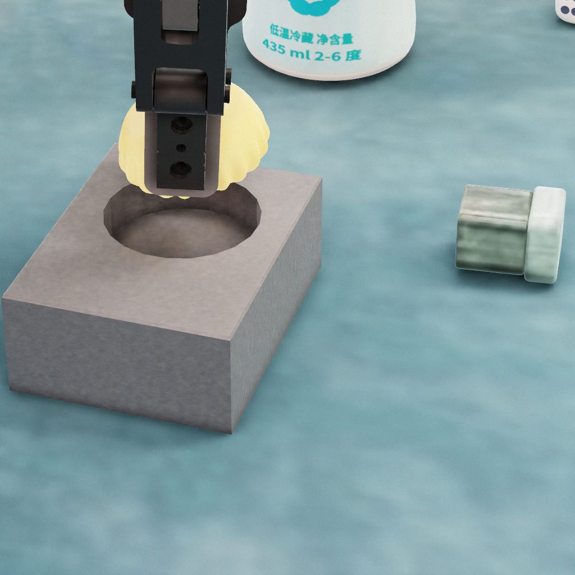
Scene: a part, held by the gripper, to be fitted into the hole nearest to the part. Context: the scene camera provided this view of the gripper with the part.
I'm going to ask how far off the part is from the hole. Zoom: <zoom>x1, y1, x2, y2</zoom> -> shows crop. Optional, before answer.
<zoom>0, 30, 340, 370</zoom>
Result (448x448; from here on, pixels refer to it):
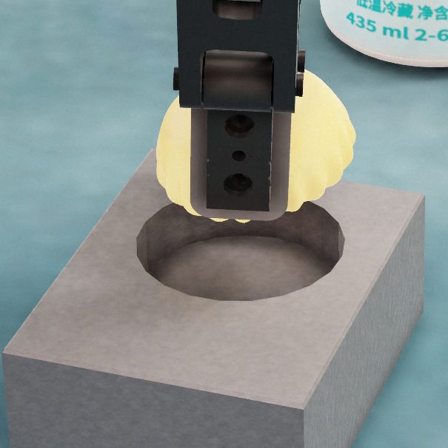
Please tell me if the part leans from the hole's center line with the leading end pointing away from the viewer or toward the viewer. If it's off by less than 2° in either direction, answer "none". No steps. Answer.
Away
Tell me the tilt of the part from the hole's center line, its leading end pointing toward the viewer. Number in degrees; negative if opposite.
-4
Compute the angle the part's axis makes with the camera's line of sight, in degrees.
55°
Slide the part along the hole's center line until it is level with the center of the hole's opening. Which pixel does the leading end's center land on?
[261, 224]
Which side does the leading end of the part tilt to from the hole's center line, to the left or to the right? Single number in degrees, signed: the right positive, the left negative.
10
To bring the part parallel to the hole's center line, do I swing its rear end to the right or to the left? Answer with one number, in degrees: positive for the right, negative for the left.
10
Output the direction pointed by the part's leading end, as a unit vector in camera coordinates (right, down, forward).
[0.17, 0.76, 0.62]
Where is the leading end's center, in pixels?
[259, 168]
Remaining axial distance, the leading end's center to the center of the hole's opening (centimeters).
1.55 cm
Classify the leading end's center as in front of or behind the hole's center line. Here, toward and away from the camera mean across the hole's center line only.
Behind
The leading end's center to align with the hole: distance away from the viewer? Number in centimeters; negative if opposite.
-0.78
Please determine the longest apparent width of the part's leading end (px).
189 px
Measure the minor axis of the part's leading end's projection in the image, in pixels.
107 px
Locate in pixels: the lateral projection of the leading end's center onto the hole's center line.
[238, 186]
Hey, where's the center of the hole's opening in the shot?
[240, 242]
